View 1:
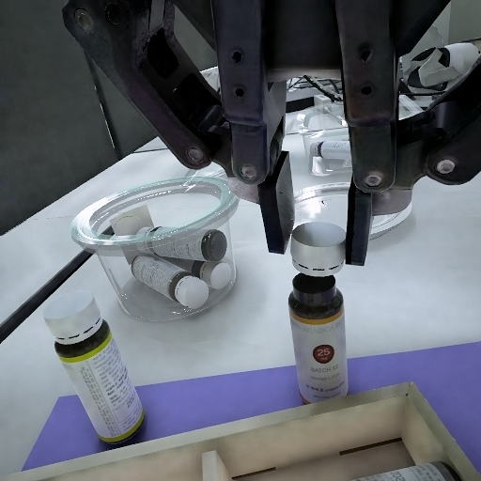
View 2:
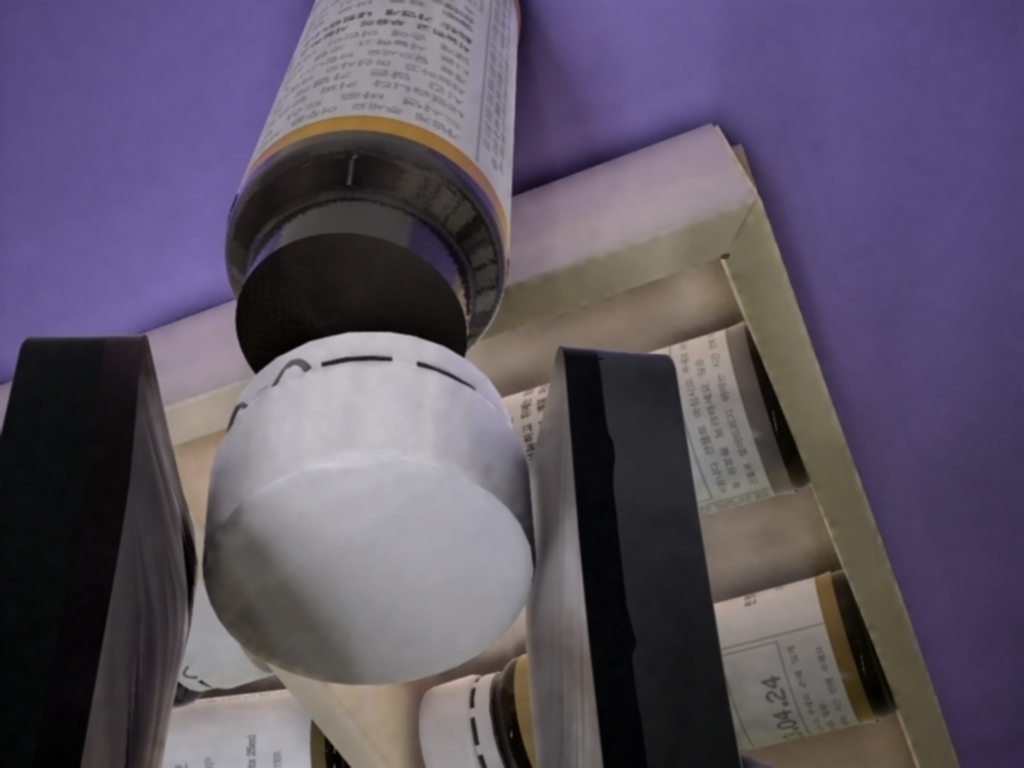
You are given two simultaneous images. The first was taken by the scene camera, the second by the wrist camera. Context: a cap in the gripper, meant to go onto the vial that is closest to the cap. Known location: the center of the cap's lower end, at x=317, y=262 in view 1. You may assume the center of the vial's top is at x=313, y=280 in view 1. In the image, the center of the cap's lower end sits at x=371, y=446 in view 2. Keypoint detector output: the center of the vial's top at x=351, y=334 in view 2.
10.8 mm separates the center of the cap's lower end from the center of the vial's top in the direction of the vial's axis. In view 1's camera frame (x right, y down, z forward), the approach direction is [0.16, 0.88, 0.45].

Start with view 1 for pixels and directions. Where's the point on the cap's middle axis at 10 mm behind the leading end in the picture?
x=318, y=240

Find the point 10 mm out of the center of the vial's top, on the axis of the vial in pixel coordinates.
x=311, y=260

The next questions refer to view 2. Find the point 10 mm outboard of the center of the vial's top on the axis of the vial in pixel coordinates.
x=334, y=412

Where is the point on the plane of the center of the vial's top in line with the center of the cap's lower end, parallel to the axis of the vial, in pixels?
x=386, y=359

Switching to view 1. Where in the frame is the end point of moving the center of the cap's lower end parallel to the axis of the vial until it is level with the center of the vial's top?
x=319, y=284

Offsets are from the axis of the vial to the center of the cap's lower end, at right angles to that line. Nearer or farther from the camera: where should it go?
farther

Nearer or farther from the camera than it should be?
nearer

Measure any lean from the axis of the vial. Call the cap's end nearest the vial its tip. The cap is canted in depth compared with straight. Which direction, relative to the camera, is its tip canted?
Away from the camera

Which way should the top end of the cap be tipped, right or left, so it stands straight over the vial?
It should be tipped left.

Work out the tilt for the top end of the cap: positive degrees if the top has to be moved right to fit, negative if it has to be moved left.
-6°

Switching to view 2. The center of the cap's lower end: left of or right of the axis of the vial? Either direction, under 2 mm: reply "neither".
Right

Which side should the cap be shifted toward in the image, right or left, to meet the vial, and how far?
Left, 3.1 mm
